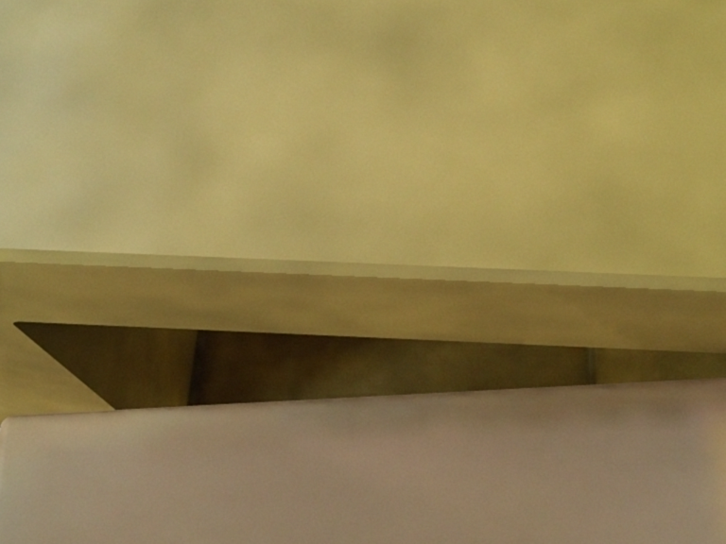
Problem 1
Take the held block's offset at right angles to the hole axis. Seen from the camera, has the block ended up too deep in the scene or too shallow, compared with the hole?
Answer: Too shallow

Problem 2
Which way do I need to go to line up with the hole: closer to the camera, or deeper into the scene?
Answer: Deeper into the scene.

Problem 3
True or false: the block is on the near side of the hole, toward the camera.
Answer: True

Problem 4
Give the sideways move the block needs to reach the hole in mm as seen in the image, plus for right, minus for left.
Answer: +1.0 mm

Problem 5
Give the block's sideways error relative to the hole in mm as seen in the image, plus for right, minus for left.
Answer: -1.0 mm

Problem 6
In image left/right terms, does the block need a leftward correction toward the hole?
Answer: No

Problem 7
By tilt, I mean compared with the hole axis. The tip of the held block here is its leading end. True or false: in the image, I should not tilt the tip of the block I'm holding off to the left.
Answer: True
